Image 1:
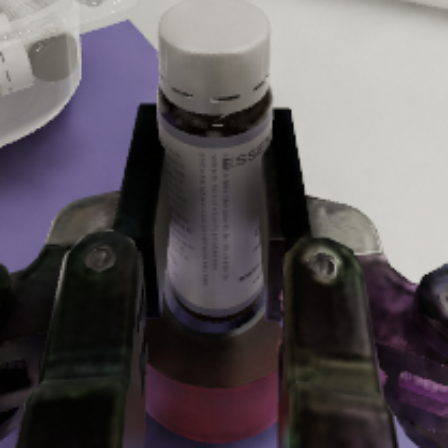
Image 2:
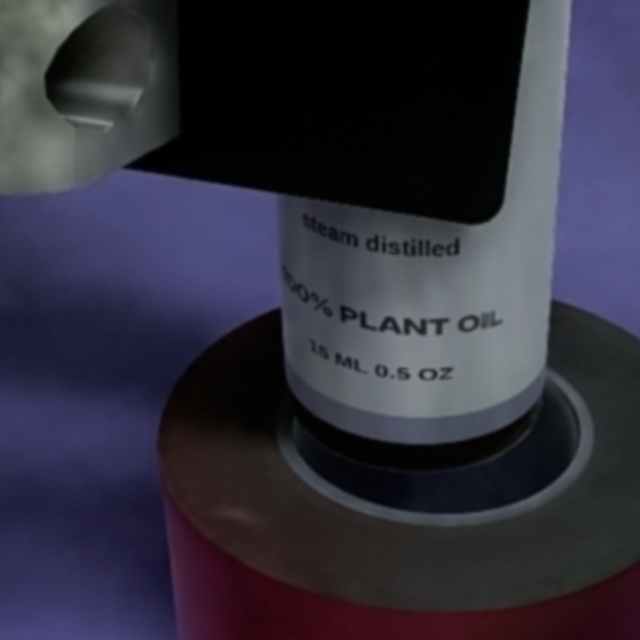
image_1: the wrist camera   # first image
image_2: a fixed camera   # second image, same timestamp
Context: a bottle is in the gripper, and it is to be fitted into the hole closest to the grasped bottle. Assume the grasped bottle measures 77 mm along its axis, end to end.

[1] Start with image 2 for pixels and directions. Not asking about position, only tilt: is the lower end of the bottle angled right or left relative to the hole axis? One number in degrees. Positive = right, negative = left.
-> 0

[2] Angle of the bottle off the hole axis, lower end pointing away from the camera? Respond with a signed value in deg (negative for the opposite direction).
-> -1

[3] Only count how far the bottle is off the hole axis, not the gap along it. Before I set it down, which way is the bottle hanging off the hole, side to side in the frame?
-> Left

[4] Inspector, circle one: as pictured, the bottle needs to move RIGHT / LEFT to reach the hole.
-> Right
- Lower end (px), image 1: (216, 280)
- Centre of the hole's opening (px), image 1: (215, 280)
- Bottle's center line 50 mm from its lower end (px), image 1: (215, 130)
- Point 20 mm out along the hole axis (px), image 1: (216, 227)
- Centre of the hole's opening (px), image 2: (435, 424)
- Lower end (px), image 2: (416, 403)
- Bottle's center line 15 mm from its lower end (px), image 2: (417, 261)
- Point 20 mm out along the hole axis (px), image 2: (437, 236)
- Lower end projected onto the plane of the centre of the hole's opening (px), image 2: (416, 424)
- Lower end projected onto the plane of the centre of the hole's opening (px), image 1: (216, 286)

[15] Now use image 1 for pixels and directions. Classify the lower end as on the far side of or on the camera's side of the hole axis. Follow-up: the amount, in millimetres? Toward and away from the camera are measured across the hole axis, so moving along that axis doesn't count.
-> Camera's side, 1.7 mm

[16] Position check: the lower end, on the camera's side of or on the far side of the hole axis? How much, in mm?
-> Camera's side, 1.7 mm
